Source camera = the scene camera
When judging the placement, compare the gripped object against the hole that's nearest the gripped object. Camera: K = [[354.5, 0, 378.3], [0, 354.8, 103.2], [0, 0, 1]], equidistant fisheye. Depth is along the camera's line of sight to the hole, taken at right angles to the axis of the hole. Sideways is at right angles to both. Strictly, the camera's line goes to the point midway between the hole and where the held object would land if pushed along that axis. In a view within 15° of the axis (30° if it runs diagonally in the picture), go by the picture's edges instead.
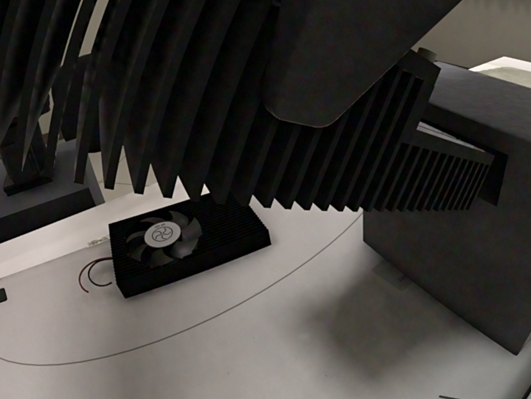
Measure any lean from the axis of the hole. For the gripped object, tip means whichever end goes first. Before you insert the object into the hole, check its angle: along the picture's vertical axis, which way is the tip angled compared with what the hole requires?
Down
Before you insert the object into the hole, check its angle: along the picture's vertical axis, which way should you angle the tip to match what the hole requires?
Up
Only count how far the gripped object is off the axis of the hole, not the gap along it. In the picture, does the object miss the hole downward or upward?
It misses upward in the picture.
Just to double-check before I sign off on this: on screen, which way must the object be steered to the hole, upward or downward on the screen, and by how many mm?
Downward, 4 mm
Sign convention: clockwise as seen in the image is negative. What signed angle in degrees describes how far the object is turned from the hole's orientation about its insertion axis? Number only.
-2
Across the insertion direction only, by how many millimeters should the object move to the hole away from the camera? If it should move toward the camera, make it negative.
-1 mm
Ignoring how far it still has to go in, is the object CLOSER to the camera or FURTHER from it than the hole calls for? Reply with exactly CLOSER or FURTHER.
FURTHER
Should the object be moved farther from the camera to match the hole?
No
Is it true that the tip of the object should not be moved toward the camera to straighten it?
No
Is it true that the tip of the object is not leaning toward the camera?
Yes
